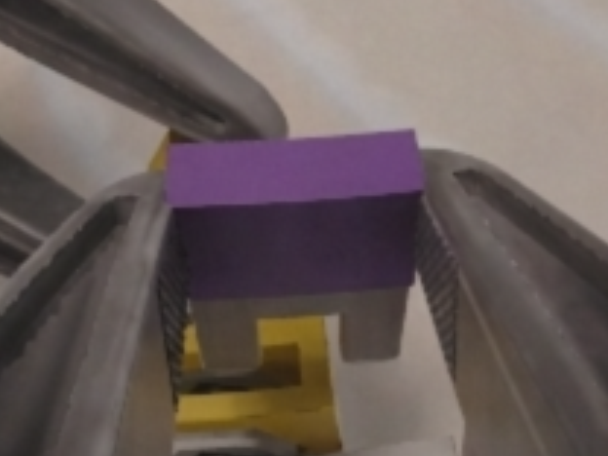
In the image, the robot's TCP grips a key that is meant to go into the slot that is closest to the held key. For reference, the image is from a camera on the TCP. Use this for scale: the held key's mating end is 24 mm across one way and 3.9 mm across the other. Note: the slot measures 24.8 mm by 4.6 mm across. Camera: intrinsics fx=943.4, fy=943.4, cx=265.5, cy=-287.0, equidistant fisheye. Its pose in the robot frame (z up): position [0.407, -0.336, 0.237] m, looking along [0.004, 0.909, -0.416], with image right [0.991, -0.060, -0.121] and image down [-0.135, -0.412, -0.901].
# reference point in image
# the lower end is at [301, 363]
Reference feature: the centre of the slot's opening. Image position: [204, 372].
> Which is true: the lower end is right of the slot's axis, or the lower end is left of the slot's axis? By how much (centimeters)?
1.21 cm right
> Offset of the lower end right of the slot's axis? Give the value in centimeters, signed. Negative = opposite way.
+1.21
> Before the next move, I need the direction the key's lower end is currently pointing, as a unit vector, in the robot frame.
[-0.08, 0.00, -1.00]
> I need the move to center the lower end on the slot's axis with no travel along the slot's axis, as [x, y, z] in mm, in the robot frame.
[-12.6, 1.1, 0.0]
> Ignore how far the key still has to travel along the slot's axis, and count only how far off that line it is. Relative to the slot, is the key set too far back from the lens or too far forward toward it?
Too far forward toward the lens, 3.8 mm.
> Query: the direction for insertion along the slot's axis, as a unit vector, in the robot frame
[0.00, 0.00, -1.00]
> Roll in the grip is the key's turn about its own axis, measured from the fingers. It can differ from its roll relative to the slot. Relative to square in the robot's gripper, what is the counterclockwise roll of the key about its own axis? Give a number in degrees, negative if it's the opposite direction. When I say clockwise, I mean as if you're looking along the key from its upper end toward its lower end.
0
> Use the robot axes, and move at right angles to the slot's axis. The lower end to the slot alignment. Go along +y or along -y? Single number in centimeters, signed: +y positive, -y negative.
+0.11
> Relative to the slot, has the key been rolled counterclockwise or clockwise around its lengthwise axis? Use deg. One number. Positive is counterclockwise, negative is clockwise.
-1
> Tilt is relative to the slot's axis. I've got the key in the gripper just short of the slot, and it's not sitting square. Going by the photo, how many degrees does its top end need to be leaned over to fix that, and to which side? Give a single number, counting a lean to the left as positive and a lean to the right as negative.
5°
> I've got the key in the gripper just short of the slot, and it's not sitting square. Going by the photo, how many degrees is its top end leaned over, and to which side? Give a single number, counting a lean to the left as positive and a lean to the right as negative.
-5°
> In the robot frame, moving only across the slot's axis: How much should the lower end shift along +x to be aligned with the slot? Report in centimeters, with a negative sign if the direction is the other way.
-1.26
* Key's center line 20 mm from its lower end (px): [298, 287]
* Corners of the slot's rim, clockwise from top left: [112, 357], [298, 343], [302, 384], [110, 398]
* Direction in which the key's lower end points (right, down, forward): [0.04, 0.91, 0.41]
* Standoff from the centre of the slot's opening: 0.25 cm
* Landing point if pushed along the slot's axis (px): [302, 371]
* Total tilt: 5°
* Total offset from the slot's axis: 1.26 cm
